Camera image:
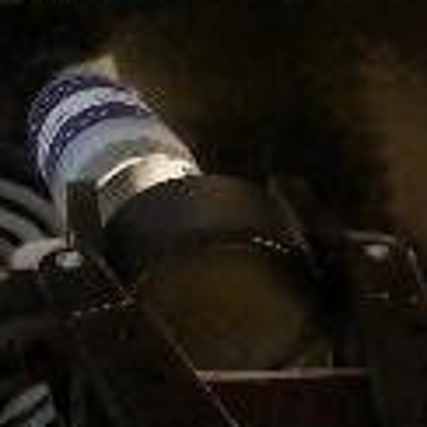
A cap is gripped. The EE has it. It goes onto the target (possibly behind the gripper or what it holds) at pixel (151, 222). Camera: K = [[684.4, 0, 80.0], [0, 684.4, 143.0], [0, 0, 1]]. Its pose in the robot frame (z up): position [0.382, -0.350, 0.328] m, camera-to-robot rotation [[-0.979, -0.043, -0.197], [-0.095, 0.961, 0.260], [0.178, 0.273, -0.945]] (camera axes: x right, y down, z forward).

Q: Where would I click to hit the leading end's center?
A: [194, 257]
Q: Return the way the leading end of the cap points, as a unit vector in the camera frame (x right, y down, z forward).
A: [-0.04, -0.47, 0.88]
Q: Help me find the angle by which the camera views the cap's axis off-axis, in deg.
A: 39 degrees
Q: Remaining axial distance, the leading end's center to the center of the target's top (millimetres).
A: 33.8 mm
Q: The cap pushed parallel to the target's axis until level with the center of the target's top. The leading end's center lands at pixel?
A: [152, 203]
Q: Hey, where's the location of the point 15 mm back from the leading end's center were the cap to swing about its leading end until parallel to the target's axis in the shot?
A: [219, 289]
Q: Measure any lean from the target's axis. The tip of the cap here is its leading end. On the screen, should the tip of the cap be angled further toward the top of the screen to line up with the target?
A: No
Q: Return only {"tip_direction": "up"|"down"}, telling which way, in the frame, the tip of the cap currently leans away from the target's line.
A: {"tip_direction": "up"}
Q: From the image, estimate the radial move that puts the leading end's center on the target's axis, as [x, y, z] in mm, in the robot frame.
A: [-0.4, 5.6, 0.0]
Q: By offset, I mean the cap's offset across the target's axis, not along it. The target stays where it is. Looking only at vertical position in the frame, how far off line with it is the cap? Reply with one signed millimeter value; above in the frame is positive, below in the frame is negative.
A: +5.6 mm
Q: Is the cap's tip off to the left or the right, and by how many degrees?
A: The right, 8°
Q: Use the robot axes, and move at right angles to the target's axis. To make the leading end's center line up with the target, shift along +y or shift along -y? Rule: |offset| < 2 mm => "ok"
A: +y
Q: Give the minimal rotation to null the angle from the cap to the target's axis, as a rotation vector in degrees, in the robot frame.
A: [13, -7, 0]
